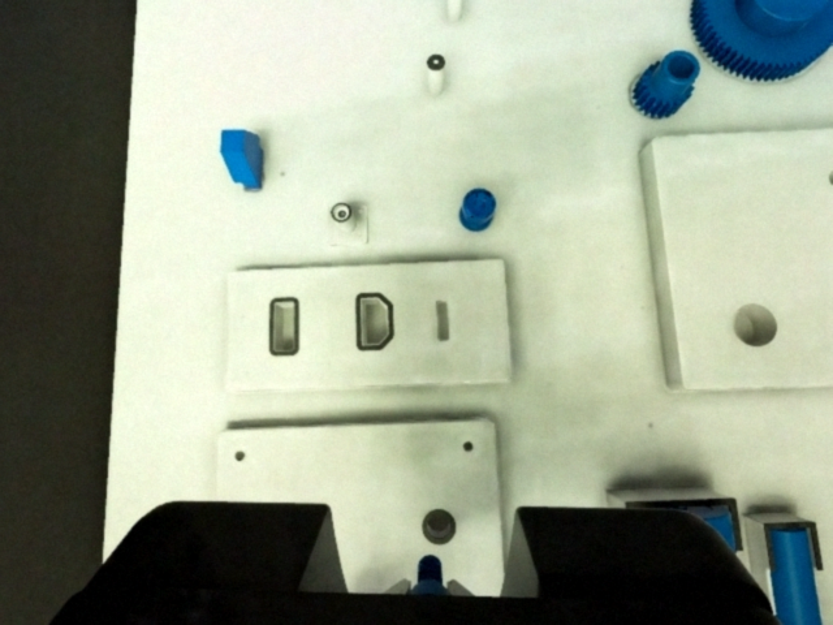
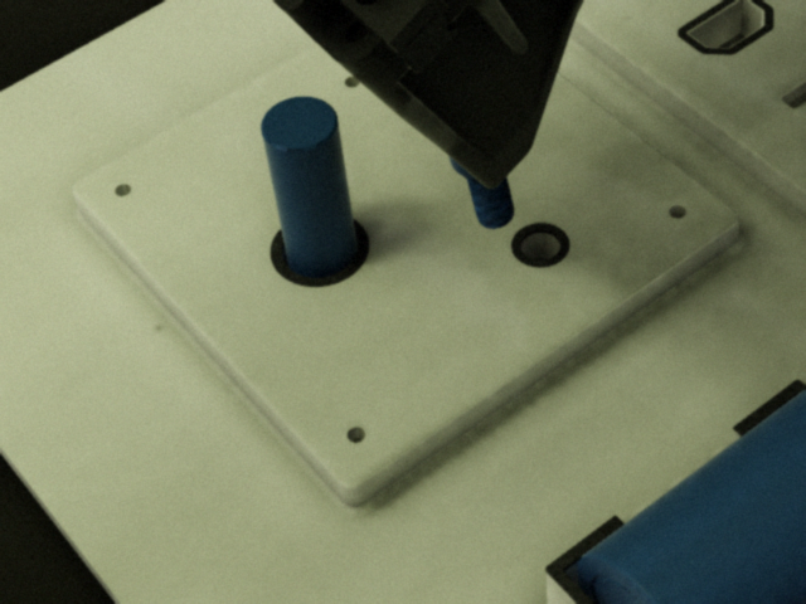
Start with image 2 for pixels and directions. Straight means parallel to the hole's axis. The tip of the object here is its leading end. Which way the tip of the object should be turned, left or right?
It should be turned to the left.

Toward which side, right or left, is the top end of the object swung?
left

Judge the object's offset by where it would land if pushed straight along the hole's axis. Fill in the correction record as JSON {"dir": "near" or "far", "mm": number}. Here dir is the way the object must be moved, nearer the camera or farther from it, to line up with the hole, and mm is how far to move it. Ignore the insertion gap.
{"dir": "far", "mm": 2.5}

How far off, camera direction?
2.5 mm too close to the camera.

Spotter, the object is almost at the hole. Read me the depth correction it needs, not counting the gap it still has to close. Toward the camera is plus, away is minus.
-2.5 mm

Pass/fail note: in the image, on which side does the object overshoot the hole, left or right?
Left

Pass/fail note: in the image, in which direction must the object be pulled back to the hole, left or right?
Right

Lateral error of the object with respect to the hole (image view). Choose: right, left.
Left
